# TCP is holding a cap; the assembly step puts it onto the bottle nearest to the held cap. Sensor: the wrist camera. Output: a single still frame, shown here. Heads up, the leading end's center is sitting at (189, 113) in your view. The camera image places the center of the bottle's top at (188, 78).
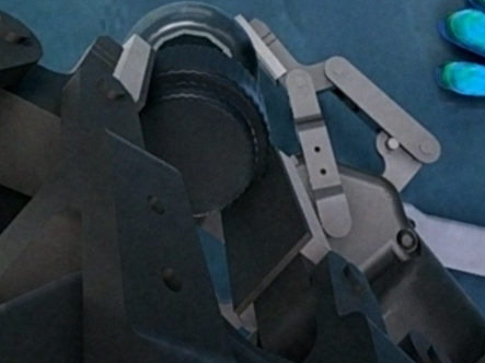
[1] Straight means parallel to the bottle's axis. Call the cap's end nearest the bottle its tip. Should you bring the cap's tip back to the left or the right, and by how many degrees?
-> The left, 4.3°
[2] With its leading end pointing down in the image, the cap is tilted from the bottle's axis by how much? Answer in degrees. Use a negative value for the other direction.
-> -20.0
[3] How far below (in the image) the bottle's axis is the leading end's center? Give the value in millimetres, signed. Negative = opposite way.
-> 5
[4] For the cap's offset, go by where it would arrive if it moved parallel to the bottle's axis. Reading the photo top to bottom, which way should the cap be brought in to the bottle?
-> Toward the top
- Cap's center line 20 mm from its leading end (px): (184, 157)
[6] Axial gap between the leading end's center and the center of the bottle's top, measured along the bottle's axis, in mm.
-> Unclear when looking along the axis: probably 30 to 49 mm. A look from the side would settle it.
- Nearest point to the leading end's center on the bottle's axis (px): (190, 94)
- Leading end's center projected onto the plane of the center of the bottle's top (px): (188, 93)
